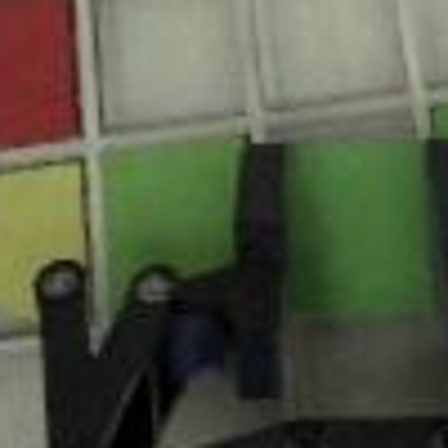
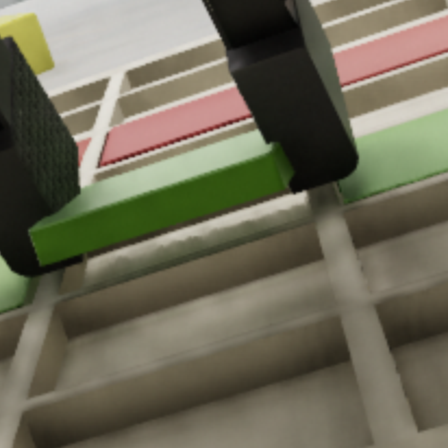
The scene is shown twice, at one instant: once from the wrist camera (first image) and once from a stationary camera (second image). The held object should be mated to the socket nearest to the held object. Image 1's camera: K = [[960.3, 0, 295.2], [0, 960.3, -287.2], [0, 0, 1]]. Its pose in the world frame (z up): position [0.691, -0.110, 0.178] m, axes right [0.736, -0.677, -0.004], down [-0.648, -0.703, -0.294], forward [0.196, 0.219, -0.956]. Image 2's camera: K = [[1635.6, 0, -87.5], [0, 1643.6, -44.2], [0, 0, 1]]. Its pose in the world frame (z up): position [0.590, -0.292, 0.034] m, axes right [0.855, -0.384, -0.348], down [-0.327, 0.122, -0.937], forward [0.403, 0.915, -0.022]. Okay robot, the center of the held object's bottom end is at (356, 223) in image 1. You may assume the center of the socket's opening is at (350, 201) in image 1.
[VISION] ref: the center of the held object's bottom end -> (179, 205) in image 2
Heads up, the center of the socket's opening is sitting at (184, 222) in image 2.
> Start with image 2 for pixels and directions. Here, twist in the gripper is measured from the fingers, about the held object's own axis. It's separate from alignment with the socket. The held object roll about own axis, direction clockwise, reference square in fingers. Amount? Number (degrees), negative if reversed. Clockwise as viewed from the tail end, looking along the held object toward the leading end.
0
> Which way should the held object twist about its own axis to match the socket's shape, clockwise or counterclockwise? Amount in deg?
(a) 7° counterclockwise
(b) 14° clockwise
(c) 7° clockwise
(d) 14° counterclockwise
a
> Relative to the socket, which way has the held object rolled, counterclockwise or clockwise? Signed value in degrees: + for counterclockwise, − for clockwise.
-7
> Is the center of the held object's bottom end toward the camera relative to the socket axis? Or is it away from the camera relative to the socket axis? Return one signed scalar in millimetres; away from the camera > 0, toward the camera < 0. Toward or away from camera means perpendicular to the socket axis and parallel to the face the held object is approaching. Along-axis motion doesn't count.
-3
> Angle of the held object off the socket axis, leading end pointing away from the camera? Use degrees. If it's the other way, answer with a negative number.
-6
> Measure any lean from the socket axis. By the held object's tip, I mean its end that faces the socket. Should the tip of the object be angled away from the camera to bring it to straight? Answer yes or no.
yes
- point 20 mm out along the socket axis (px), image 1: (357, 226)
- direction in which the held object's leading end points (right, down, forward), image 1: [0.03, 0.38, 0.92]
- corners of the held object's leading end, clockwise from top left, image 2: (38, 267), (92, 218), (307, 149), (285, 189)
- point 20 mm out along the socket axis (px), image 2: (119, 47)
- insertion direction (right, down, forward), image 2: [0.35, 0.94, 0.02]
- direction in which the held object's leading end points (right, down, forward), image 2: [0.34, 0.94, -0.07]
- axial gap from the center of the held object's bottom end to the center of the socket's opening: 3 mm
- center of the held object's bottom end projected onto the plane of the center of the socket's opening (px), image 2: (188, 228)
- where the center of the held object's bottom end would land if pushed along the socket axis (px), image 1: (355, 220)
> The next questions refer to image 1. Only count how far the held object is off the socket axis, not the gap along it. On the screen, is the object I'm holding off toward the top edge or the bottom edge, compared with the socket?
bottom
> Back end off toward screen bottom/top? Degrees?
Toward screen top, 5°
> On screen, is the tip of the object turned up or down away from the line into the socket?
down
